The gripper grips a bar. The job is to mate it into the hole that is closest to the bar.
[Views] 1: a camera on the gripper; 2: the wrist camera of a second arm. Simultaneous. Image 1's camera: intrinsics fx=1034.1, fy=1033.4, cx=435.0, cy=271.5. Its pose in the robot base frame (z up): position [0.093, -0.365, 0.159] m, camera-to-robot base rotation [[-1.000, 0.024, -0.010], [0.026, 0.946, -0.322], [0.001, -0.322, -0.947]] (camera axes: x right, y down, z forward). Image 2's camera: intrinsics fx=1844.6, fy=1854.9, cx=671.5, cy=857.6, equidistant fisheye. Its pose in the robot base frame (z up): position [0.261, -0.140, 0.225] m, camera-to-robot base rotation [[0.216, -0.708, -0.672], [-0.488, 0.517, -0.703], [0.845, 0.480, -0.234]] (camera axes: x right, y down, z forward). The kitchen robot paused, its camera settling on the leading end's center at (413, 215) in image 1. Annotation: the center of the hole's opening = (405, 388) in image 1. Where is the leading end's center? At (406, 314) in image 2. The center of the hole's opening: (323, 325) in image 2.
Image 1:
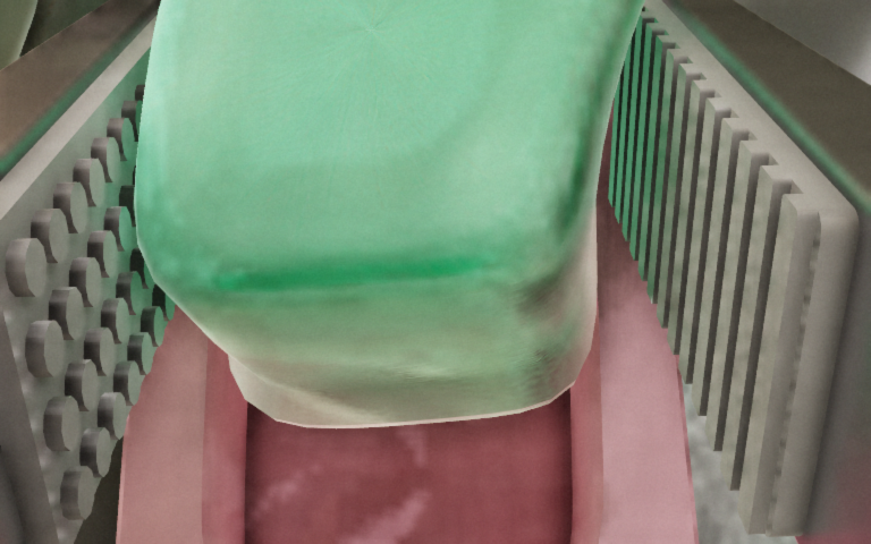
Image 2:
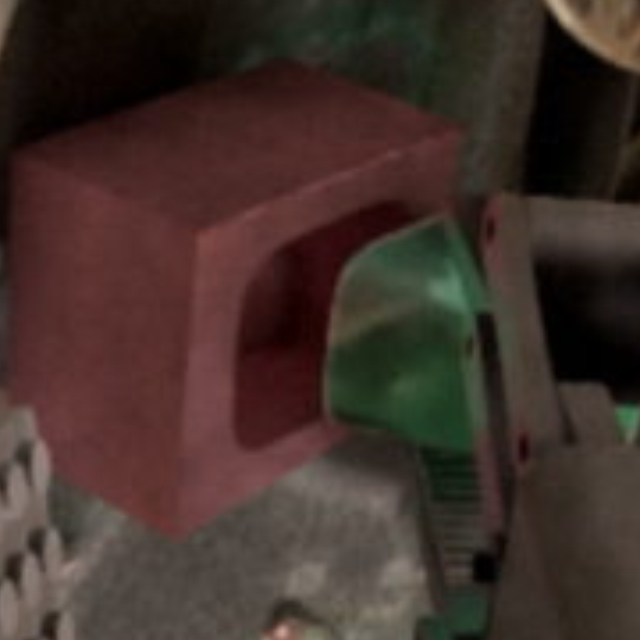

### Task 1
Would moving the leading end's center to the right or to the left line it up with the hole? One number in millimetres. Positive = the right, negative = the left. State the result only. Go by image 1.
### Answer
-2.4
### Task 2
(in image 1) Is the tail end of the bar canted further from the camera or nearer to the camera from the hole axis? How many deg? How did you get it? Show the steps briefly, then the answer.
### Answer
If it were straight, the bar would be seen about 22° from end-on
It's seen about 19° from end-on
Its tail end leans 22 - 19 = 3° nearer to the camera, so its leading end points further from the camera
Answer: 3 deg nearer
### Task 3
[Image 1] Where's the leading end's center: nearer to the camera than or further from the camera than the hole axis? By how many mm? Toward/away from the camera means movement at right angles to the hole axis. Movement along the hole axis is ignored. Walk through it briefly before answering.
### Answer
Image 1: leading end at (413, 215), hole at (405, 388)
Image 2: leading end at (406, 314), hole at (323, 325)
Let g be the gap along the axis, d the offset away from image 1's camera, and s the offset to the right in image 1
s ≈ 2.4 mm
In image 1 it looks 18.8 mm out along the axis: 0.22 g + 0.98 d - 0.05 s = 18.8
In image 2 it looks 13.6 mm out along the axis: 0.86 g + 0.41 d + 0.31 s = 13.6
Solving: g = 6.4 mm, d = 17.9 mm
Answer: 17.9 mm further
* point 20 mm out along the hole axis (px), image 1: (399, 342)
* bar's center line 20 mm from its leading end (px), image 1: (410, 145)
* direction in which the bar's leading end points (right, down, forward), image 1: [-0.01, 0.27, 0.96]
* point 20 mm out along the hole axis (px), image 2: (407, 366)
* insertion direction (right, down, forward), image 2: [-0.85, -0.48, 0.23]
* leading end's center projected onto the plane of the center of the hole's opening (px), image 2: (380, 302)
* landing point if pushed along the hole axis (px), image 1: (414, 235)
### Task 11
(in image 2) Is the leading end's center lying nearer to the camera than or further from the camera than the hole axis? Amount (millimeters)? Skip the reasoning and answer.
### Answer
16.0 mm further
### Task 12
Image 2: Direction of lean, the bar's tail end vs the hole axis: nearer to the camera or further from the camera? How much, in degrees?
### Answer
2 deg nearer
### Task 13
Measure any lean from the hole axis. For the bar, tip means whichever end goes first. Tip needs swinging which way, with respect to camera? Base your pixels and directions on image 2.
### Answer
Toward the camera.
